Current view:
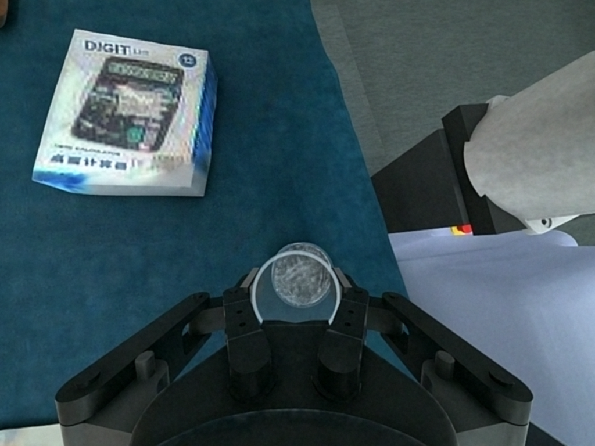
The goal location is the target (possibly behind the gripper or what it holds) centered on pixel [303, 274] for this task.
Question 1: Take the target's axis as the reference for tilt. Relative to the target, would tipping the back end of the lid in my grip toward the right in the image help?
Yes

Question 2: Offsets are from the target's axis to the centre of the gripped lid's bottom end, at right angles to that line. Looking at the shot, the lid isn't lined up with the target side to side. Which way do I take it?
Right

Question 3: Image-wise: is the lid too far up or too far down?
Too far down

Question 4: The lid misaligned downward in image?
Yes
